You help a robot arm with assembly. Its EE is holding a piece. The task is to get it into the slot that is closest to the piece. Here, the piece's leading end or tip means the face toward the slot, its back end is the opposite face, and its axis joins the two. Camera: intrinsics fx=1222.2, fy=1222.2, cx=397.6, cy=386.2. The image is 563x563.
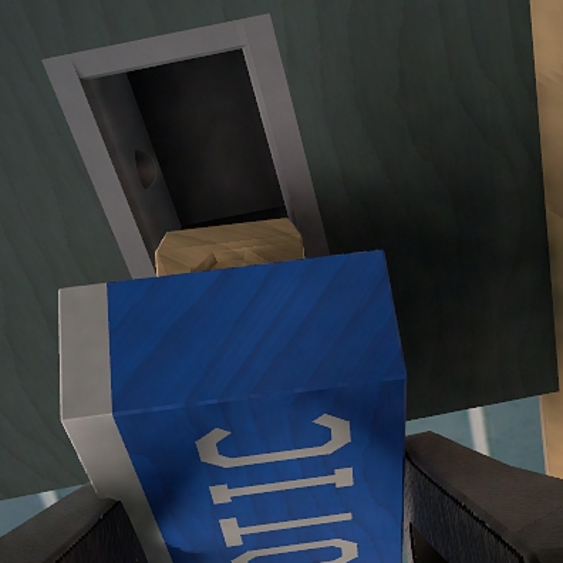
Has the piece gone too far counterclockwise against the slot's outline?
No

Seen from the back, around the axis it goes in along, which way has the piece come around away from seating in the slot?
Clockwise

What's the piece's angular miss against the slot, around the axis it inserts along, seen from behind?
7 degrees clockwise

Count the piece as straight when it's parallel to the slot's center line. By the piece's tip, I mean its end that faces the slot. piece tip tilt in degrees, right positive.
-2

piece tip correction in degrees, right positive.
2

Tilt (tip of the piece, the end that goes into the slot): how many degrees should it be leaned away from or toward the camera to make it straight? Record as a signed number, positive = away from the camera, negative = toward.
13°

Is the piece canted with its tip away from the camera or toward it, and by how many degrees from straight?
Tip toward the camera, 13°

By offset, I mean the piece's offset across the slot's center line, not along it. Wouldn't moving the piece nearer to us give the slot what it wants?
Yes

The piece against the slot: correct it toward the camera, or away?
toward the camera

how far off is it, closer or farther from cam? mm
farther, 13 mm

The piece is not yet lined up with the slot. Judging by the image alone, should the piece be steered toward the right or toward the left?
Toward the left

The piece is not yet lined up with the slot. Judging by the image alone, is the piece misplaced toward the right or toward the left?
Toward the right
